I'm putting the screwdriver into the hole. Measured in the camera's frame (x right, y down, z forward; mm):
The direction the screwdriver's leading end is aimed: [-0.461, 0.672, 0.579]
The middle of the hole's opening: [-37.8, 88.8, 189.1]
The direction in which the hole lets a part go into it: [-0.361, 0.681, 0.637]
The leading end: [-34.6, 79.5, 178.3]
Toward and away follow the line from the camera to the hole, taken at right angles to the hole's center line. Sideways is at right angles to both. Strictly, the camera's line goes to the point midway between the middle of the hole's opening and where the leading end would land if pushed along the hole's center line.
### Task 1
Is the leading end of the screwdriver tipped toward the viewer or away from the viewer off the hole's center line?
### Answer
Toward
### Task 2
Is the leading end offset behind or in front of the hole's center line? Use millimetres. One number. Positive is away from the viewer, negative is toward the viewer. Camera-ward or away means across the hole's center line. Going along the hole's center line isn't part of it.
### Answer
-2.3
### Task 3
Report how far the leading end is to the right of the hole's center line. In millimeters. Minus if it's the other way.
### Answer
-1.3
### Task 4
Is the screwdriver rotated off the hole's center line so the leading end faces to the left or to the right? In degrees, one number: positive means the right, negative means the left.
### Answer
-5.0
